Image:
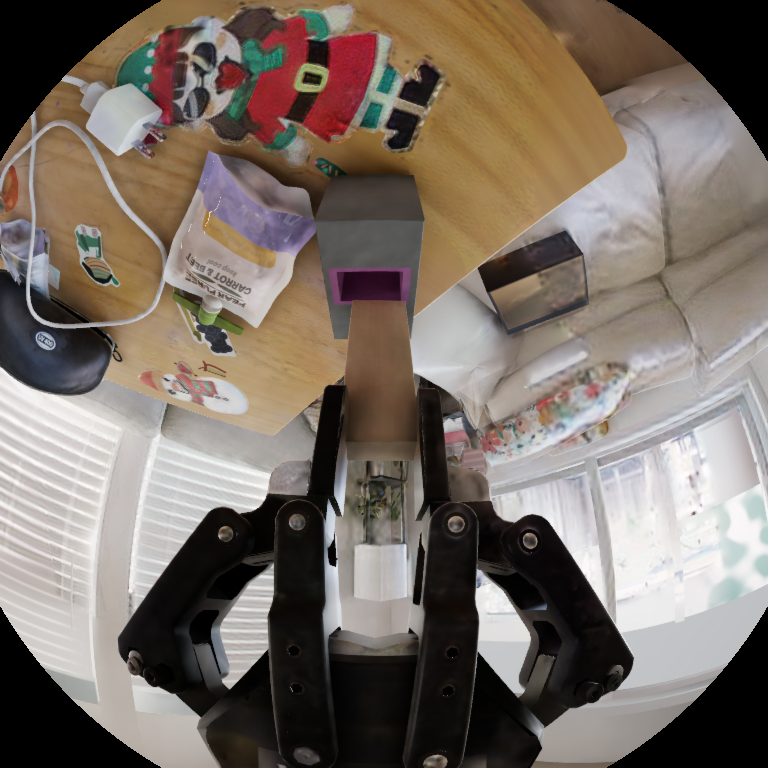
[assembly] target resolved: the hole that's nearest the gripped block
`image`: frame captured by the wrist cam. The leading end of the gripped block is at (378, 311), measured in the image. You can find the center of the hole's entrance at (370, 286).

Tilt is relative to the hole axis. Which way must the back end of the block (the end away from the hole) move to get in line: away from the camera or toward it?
Away from the camera
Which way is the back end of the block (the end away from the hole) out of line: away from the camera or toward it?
Toward it
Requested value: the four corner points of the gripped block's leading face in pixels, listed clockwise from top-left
(352, 299), (405, 300), (403, 323), (353, 322)
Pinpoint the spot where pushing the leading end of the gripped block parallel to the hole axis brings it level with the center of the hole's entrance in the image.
(378, 308)
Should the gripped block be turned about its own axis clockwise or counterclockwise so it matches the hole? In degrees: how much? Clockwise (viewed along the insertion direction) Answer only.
counterclockwise, 2°
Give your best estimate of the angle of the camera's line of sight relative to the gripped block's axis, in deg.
36°
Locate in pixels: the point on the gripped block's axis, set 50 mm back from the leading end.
(378, 392)
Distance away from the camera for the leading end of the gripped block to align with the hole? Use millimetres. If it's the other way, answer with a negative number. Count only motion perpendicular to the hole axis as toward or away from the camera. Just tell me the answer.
-13.5
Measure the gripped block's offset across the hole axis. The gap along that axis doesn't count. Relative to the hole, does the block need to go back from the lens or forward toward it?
Forward toward the lens, 13.5 mm.
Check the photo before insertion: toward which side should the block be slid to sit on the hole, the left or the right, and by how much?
The left, 4.2 mm
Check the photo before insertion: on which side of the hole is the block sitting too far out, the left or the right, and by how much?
The right, 4.2 mm
